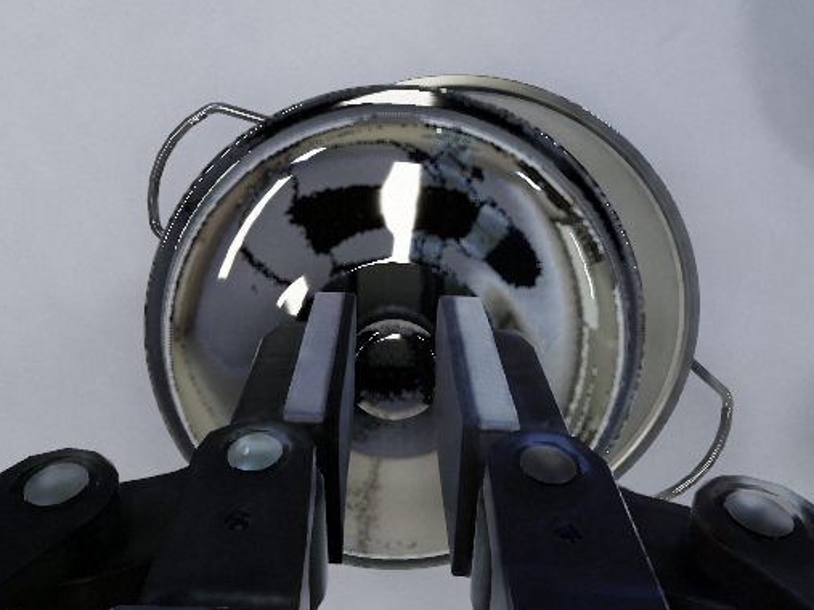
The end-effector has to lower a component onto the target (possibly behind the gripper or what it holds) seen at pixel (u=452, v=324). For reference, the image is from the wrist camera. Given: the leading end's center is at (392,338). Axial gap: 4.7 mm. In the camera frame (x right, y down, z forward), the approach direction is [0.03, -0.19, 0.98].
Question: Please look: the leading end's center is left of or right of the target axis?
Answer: left
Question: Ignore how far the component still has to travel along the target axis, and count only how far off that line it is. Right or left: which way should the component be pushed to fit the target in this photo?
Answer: It should be pushed to the right.
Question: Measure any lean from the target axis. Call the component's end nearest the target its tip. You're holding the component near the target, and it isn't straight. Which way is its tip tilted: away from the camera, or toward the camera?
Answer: away
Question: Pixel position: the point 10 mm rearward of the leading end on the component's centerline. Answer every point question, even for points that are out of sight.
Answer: (393,356)
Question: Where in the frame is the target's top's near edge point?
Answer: (413,76)
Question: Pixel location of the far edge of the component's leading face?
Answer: (431,566)
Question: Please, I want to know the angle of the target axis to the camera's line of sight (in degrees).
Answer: 20
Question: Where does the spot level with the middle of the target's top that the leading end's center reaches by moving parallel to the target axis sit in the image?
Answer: (392,330)
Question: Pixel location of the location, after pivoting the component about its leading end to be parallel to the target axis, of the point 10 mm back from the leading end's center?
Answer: (393,359)
